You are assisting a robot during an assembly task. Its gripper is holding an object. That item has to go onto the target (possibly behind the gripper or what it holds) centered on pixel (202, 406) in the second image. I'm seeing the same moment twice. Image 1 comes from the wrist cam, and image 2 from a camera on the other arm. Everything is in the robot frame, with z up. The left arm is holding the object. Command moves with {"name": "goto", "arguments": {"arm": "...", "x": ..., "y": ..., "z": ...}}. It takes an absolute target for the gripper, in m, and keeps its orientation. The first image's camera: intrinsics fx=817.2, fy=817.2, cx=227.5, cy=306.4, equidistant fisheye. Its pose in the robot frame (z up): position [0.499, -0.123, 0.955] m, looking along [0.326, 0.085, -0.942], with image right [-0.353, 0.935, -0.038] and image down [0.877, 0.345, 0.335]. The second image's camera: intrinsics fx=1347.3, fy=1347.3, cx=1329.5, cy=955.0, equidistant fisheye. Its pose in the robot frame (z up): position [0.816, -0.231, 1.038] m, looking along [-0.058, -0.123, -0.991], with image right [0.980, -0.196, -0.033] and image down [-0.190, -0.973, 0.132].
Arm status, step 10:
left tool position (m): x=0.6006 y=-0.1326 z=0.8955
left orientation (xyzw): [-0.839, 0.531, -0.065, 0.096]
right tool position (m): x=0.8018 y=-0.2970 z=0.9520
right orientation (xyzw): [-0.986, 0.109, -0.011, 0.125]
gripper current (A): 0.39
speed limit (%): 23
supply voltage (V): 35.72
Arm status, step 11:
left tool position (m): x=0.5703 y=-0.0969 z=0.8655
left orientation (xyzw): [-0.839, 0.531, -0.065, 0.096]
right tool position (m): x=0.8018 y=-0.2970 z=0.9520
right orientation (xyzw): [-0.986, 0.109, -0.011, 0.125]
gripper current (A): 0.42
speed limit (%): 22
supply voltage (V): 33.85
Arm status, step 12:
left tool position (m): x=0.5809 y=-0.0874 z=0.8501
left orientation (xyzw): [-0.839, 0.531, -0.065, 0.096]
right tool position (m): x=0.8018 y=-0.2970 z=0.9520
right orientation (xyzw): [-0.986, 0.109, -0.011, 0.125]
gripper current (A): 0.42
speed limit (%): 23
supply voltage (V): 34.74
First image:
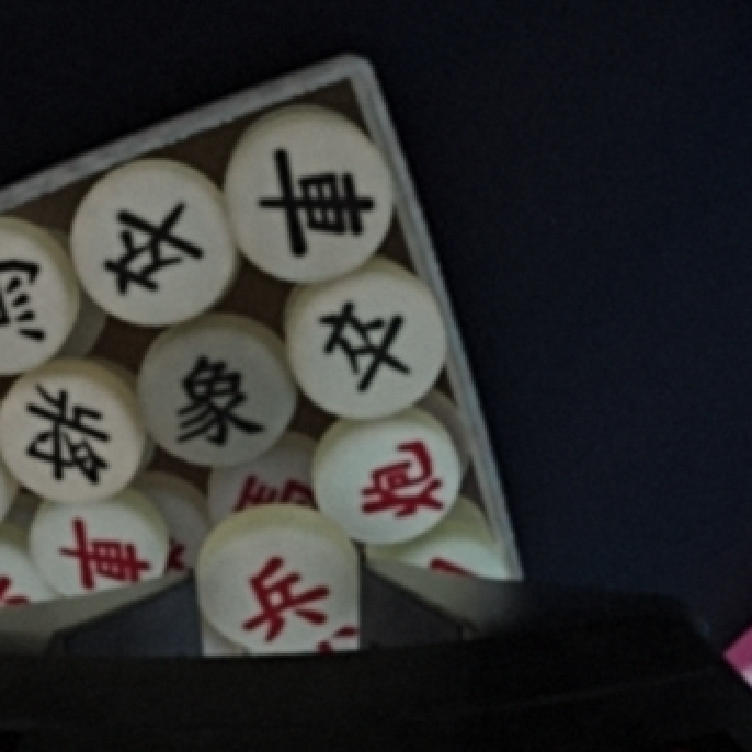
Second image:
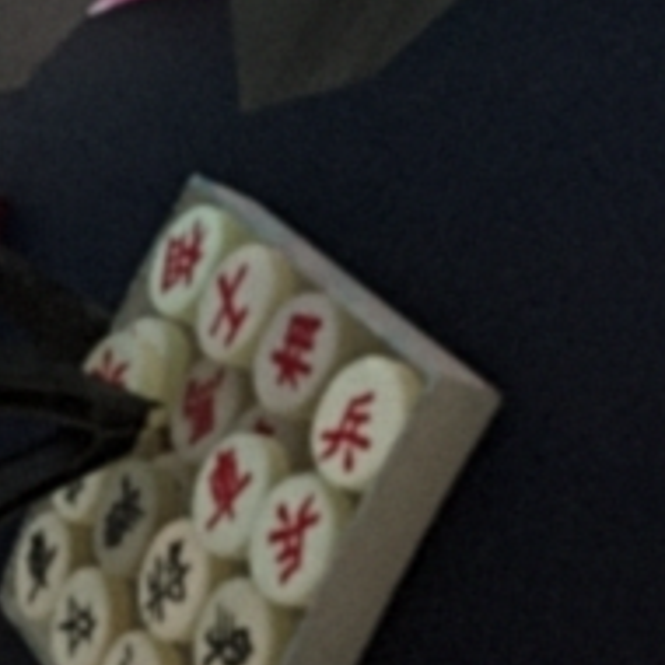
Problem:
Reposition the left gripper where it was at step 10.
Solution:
{"name": "goto", "arguments": {"arm": "left", "x": 0.6006, "y": -0.1326, "z": 0.8955}}
